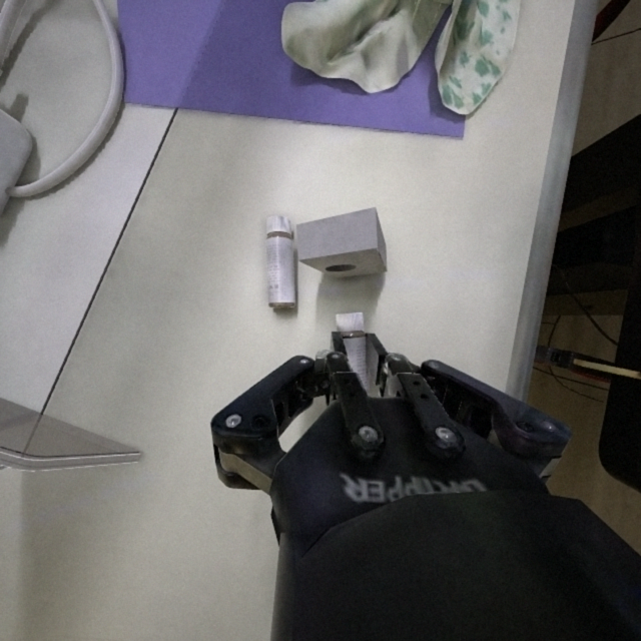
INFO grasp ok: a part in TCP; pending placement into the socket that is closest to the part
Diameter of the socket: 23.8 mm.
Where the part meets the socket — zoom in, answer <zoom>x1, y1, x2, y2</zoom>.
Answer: <zoom>230, 240, 410, 420</zoom>
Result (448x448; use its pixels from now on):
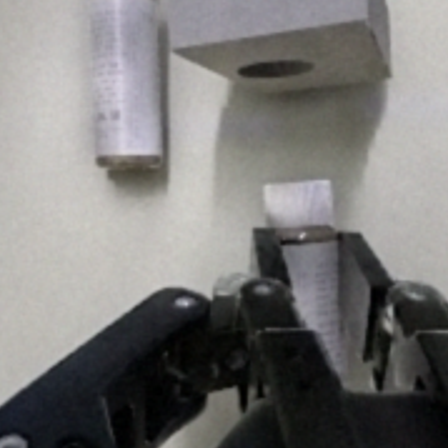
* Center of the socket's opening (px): (275, 69)
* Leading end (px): (296, 183)
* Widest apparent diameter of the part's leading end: 67 px
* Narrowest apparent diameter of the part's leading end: 2 px
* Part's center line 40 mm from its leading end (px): (305, 308)
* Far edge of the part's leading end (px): (296, 184)
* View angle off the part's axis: 88°
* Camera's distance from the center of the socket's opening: 17.2 cm
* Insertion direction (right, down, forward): [-0.05, -1.00, -0.02]
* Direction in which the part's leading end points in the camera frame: [-0.07, -1.00, 0.01]
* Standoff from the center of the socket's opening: 3.48 cm
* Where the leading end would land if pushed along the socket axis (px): (291, 73)
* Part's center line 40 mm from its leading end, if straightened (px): (303, 308)
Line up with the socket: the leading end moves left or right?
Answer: Left
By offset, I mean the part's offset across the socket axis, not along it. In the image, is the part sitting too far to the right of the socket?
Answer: Yes
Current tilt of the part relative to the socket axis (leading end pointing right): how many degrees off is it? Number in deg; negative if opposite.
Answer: -1
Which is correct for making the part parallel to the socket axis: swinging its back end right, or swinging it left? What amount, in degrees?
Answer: Left, 1°
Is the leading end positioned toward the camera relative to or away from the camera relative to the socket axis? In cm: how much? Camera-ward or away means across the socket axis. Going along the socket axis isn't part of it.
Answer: Hard to tell from this view: somewhere between 0.50 cm away and 2.00 cm away. A closer look or another angle would help.
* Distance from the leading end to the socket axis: 0.84 cm
